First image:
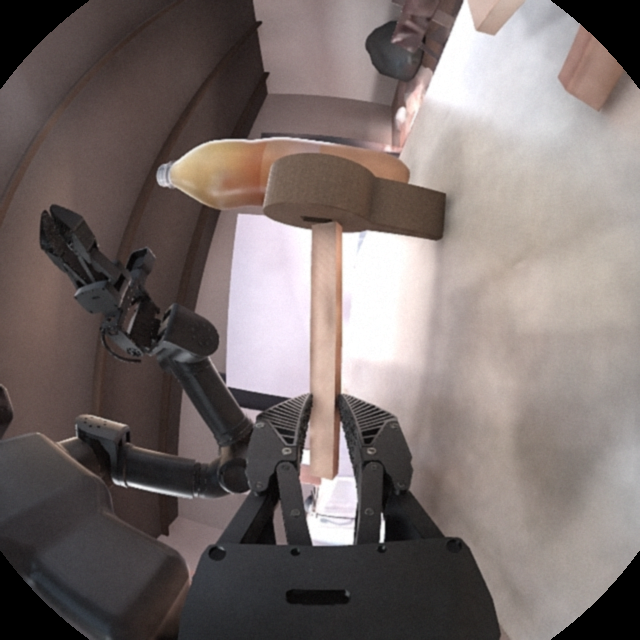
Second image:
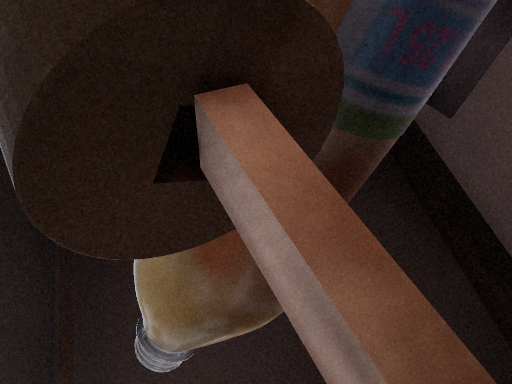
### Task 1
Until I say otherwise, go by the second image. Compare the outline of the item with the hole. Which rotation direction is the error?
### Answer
Counterclockwise
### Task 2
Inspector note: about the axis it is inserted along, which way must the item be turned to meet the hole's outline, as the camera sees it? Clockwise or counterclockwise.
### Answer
clockwise
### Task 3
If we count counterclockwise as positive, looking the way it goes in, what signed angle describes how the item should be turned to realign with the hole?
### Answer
-19°
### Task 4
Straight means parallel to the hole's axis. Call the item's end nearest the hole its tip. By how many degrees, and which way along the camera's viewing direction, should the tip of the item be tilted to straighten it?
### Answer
11° toward the camera
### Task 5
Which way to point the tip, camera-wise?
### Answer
Toward the camera.
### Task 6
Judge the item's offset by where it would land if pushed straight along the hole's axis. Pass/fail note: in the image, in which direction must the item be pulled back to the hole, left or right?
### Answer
Left
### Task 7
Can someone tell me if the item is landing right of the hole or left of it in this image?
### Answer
It's landing right of it.
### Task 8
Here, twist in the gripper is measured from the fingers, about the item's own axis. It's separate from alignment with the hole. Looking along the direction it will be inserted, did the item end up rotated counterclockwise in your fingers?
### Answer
Yes
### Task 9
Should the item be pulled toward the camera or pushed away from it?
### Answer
pushed
